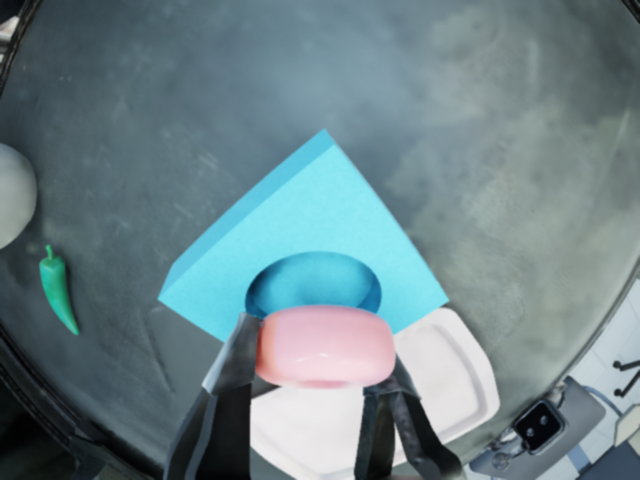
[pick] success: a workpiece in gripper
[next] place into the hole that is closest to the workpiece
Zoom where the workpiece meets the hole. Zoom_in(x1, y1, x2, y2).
zoom_in(190, 190, 470, 470)
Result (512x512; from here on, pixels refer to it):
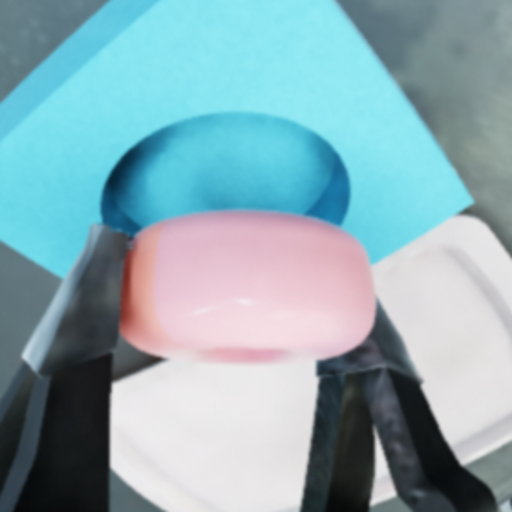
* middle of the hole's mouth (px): (227, 214)
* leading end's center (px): (244, 245)
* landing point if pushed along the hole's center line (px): (240, 215)
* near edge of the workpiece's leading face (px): (232, 203)
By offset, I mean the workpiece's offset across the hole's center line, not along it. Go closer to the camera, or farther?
Closer.
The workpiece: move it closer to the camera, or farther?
Closer
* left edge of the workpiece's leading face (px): (137, 243)
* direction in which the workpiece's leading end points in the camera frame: [0.02, -0.82, 0.57]
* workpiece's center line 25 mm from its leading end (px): (243, 349)
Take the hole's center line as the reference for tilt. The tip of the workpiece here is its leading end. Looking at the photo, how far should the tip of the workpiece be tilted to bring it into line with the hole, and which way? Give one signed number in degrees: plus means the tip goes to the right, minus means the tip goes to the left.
-9°
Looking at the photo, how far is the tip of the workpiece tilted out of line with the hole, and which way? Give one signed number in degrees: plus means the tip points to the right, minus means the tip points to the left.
9°
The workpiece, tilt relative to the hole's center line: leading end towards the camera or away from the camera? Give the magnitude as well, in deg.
towards, 21 degrees
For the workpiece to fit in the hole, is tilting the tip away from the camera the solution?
Yes
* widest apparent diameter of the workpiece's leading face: 218 px
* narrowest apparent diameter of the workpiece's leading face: 70 px
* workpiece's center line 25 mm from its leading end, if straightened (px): (259, 335)
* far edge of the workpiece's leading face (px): (253, 273)
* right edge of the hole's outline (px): (350, 195)
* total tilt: 23 degrees
